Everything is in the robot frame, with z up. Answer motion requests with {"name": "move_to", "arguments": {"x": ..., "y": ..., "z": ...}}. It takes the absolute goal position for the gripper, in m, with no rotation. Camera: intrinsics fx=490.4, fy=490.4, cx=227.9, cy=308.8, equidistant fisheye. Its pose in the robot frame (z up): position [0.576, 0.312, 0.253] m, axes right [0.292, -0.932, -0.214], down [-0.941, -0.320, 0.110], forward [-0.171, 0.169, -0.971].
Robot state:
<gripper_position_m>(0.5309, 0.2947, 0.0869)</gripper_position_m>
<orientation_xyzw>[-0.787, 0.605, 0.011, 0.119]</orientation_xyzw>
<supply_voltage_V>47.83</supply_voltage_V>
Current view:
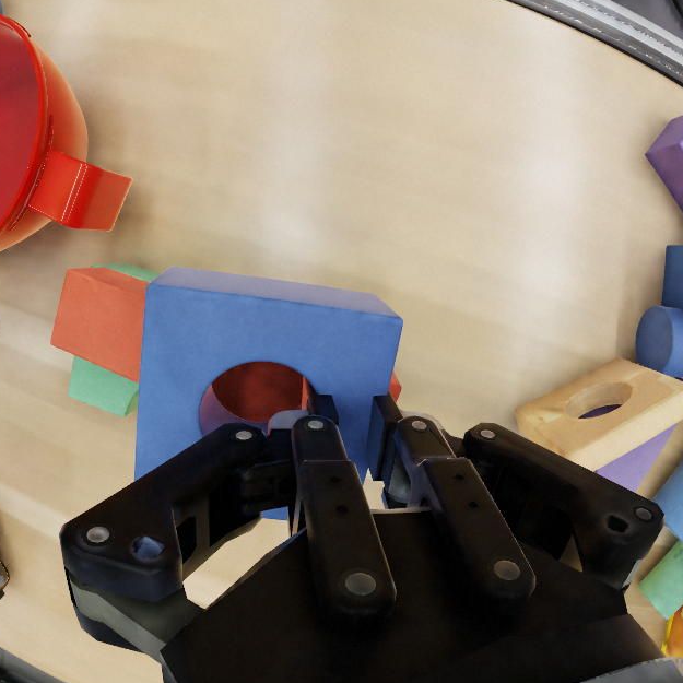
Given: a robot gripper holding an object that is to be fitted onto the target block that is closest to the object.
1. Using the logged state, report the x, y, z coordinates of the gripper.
(0.5309, 0.2947, 0.0869)
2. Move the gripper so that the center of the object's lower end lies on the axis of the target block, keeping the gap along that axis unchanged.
{"name": "move_to", "arguments": {"x": 0.5240, "y": 0.3153, "z": 0.0869}}
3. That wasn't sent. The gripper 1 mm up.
{"name": "move_to", "arguments": {"x": 0.5309, "y": 0.2947, "z": 0.0879}}
